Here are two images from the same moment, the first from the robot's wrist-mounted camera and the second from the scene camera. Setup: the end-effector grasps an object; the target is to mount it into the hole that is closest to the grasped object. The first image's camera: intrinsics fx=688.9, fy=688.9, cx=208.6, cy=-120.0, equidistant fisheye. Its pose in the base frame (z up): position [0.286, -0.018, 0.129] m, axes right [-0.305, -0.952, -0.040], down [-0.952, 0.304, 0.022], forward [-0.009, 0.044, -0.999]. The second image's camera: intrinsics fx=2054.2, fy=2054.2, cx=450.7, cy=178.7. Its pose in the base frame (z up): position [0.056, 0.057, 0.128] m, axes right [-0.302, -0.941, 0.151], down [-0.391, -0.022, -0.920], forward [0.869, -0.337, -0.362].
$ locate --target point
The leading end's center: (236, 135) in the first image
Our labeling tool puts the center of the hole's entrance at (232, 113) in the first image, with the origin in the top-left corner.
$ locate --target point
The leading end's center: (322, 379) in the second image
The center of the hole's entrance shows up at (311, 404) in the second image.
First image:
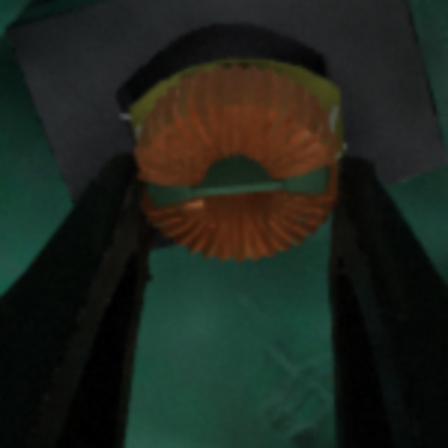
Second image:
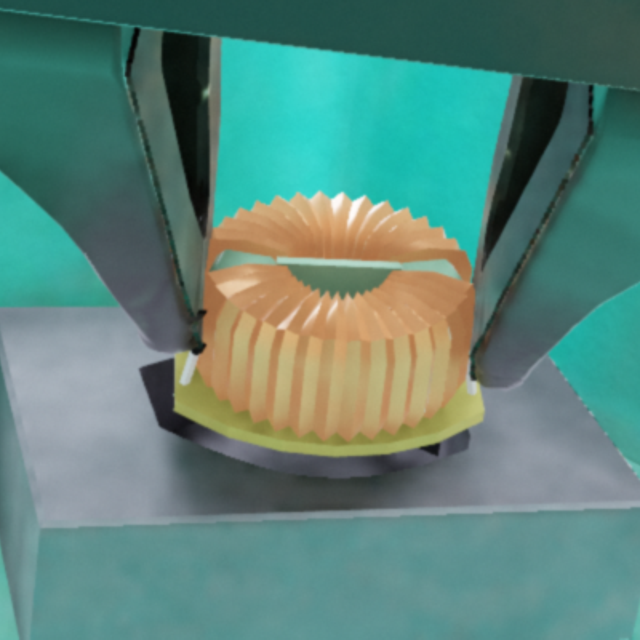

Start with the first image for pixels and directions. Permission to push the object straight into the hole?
Not yet. Tilt the object's tail end 9° toward the viewer, pivoting on its leading end. Move the object 1 mm to the left and 2 mm toward the viewer. Then guide it straight in.

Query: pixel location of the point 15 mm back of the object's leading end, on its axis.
(233, 189)

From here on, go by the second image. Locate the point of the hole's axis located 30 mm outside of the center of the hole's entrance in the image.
(347, 152)

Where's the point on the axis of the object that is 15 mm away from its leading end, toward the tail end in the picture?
(335, 263)

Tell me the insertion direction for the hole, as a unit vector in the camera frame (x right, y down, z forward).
[-0.15, 0.92, 0.36]

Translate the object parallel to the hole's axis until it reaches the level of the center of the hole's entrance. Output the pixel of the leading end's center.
(317, 415)

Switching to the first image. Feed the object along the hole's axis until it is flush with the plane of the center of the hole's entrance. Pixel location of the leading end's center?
(236, 125)

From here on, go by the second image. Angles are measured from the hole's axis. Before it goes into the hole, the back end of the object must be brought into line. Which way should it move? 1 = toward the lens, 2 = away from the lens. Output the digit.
2

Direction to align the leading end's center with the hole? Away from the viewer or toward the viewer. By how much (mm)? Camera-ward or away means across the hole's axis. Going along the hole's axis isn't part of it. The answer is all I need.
Away, 2 mm
